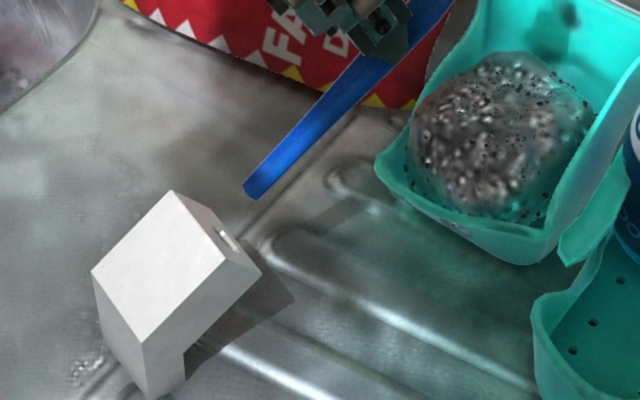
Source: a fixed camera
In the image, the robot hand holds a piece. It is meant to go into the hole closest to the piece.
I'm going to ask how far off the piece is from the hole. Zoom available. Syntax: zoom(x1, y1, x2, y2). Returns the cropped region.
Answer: zoom(170, 110, 340, 280)
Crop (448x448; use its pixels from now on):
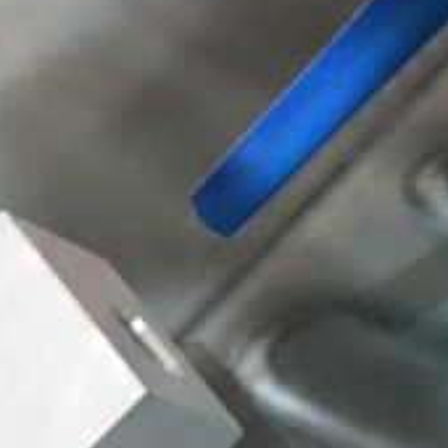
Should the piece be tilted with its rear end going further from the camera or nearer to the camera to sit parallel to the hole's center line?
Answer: Further
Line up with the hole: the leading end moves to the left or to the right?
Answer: Right
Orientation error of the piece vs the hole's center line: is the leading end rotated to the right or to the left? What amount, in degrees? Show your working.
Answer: Leading end at (205, 223)
30 mm back along its center line: (350, 70)
If it were straight, that would be at (356, 71)
The difference has a component of 5.1 px to the left
At about 7.27 px/mm, that's 5.1 / 7.27 = 0.7 mm
Its rear end leans asin(0.7 / 30) = 1° that way, so its leading end points to the right
Answer: 1° right
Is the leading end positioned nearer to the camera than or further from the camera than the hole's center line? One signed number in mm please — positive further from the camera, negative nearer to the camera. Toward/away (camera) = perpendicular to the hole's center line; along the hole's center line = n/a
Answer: 2.0
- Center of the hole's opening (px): (143, 336)
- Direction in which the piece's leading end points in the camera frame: [-0.68, 0.70, 0.23]
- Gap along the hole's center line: 17.2 mm
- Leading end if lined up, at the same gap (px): (229, 249)
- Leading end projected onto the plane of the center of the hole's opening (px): (120, 309)
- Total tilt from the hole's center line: 6°
